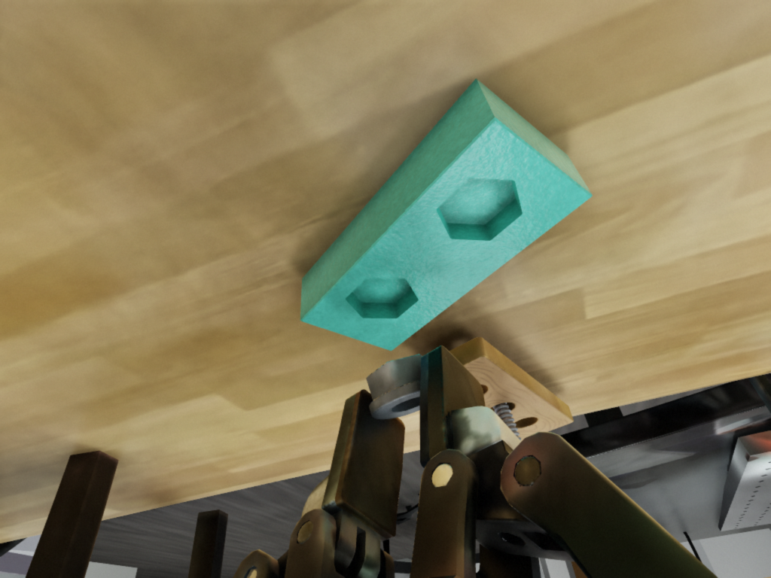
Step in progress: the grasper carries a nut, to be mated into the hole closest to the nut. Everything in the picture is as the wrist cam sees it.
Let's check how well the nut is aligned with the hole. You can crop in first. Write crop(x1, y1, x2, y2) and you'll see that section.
crop(270, 230, 500, 460)
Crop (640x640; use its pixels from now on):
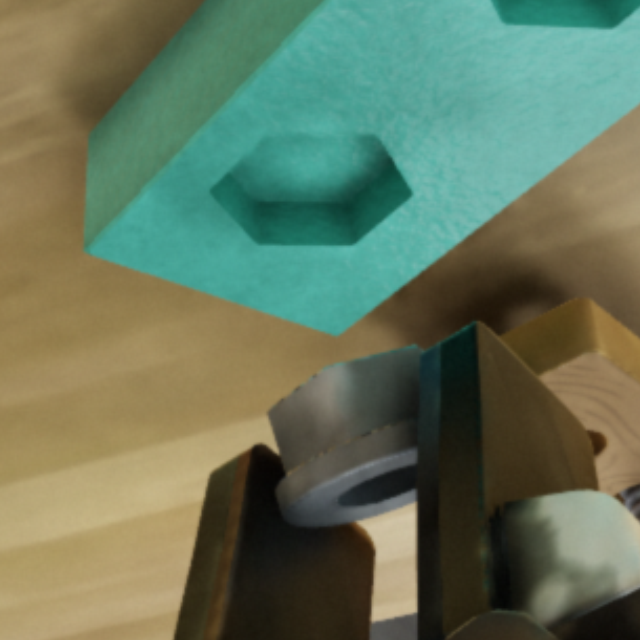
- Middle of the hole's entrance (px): (312, 192)
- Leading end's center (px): (355, 387)
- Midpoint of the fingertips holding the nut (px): (395, 445)
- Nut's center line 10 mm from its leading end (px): (384, 471)
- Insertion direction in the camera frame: [-0.09, -0.76, 0.64]
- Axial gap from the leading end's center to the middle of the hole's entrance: 24 mm
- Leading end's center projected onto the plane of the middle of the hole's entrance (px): (335, 218)
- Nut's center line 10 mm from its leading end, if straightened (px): (365, 469)

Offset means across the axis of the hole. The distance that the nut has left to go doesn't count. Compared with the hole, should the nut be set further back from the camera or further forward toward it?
Further forward

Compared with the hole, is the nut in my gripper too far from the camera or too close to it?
It's too far from the camera.

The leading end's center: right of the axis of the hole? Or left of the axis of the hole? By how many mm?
Right, 3 mm

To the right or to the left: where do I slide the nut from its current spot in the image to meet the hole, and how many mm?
To the left, 3 mm

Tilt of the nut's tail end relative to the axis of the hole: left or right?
Right

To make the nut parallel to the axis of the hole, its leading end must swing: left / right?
Right

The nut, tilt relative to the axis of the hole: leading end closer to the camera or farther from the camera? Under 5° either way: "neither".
Closer

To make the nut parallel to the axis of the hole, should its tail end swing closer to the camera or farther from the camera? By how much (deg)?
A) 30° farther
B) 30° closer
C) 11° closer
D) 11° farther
C
